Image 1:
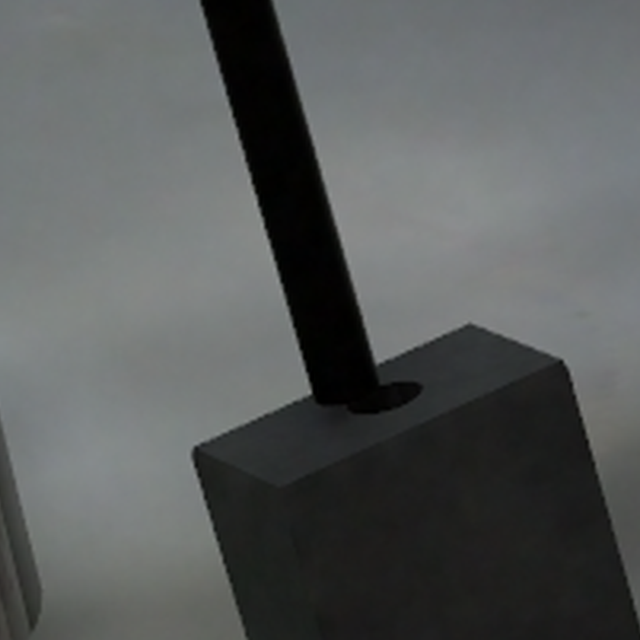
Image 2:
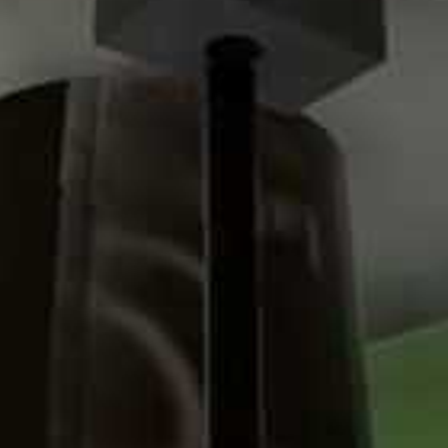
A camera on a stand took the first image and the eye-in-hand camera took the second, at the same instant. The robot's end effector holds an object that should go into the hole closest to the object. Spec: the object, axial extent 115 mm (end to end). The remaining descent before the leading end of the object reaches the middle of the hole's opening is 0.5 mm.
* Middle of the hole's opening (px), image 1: [384, 398]
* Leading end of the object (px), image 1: [347, 391]
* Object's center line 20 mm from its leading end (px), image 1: [263, 94]
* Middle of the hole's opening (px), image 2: [232, 50]
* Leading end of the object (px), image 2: [229, 72]
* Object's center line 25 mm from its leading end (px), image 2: [233, 353]
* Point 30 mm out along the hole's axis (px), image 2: [234, 401]
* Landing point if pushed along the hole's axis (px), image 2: [229, 66]
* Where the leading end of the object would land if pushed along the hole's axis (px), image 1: [349, 399]
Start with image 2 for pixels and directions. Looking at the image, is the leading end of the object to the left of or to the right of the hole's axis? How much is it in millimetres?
0 mm
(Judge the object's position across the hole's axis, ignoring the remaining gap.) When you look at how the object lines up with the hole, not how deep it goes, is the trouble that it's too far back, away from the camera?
Yes
